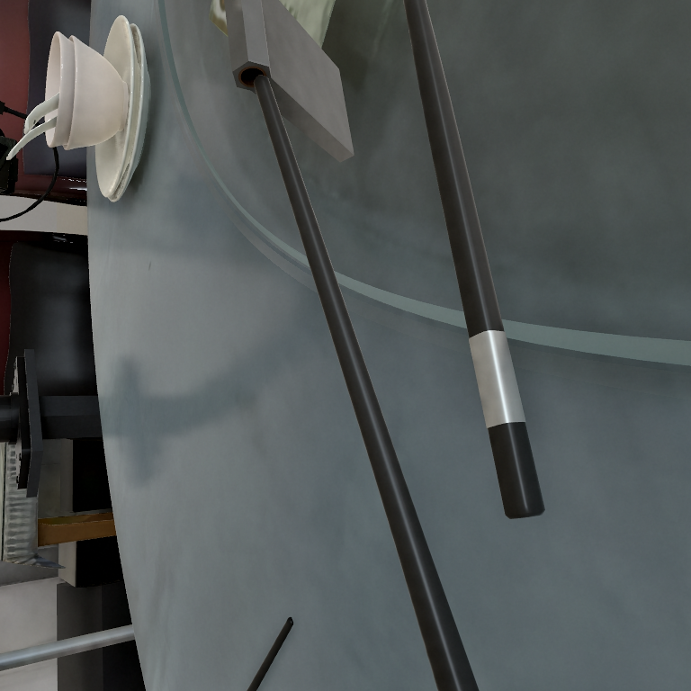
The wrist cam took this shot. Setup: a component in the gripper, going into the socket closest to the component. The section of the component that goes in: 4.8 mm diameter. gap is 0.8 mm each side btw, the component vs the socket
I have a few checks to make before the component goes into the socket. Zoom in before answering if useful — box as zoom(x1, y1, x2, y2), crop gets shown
zoom(200, 30, 340, 170)
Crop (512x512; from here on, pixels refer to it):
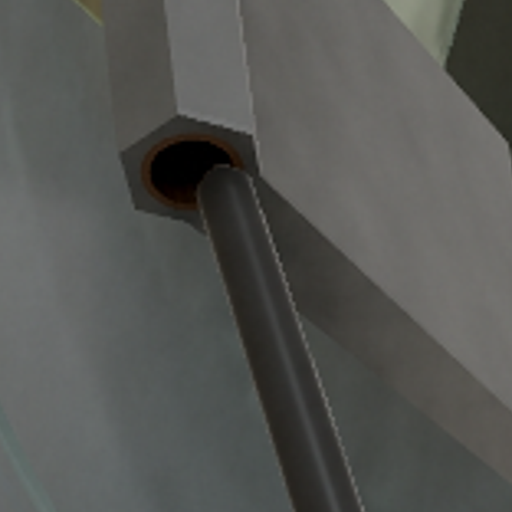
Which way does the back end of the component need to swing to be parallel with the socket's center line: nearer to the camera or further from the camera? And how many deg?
2° further
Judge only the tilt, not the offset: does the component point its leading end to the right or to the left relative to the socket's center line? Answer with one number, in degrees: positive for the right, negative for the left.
-9
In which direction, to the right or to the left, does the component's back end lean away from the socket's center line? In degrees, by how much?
9° right
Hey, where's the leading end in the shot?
(221, 180)
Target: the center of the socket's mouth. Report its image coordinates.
(192, 172)
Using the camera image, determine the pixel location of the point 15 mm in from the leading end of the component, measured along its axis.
(271, 335)
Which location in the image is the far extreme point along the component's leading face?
(223, 202)
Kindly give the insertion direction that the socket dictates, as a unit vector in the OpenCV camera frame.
[-0.15, -0.95, 0.29]
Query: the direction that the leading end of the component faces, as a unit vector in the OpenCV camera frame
[-0.29, -0.91, 0.30]
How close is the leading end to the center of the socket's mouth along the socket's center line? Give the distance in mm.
1 mm
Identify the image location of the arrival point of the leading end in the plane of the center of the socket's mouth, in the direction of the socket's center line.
(219, 169)
